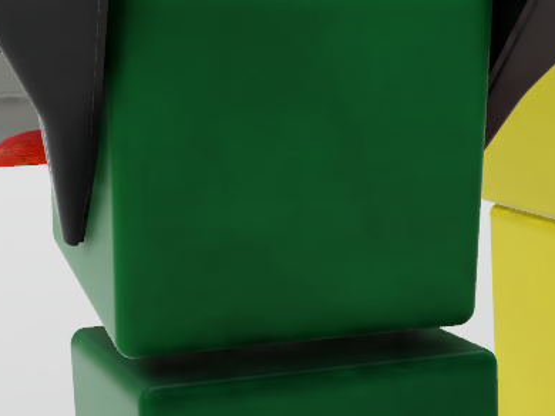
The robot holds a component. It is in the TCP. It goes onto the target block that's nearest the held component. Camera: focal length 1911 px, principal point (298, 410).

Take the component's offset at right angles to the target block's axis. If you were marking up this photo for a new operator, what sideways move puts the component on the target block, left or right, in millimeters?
Right, 2.1 mm
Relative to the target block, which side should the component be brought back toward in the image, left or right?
Right
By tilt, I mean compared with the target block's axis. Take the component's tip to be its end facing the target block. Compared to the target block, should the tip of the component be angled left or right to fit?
Right.
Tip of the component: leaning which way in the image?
Left
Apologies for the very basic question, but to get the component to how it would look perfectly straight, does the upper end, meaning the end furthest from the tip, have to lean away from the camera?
Yes
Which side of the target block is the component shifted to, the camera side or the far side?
The far side, 5.1 mm.
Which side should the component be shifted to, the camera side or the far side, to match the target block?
The camera side, 5.1 mm.
